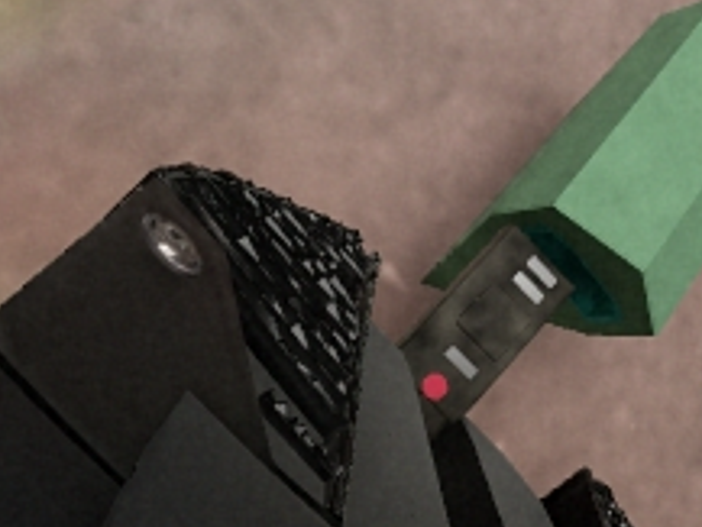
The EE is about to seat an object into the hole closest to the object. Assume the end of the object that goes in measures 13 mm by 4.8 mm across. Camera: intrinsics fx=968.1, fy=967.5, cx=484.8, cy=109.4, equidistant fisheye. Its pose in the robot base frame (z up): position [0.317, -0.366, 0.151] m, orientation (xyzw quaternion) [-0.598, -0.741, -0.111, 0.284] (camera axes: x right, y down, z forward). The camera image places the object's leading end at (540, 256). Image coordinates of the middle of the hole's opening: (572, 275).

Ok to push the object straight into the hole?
No. Tilt the object's tail end 2.6° right and 7.4° to the near side, pivoting on its leading end. Turn it 8.8° clockwise, as seen from its tail end. Move the object 5 mm right and 2 mm to the far side. Then push it straight in.
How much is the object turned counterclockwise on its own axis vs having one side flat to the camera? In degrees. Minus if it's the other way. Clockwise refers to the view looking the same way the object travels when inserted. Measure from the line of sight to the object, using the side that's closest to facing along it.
-16.2
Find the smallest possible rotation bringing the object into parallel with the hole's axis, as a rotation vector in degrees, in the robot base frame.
[-5, -6, -1]
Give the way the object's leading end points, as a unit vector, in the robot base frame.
[-0.81, 0.57, 0.14]
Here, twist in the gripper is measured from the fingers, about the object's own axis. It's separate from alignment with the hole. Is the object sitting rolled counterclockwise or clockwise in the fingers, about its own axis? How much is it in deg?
Counterclockwise, 2.2°
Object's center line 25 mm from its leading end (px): (422, 388)
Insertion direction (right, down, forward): [0.58, -0.62, 0.53]
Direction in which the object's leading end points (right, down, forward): [0.64, -0.65, 0.41]
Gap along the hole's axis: 2 mm
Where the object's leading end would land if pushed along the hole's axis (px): (547, 248)
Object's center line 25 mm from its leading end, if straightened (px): (432, 389)
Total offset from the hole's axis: 5 mm
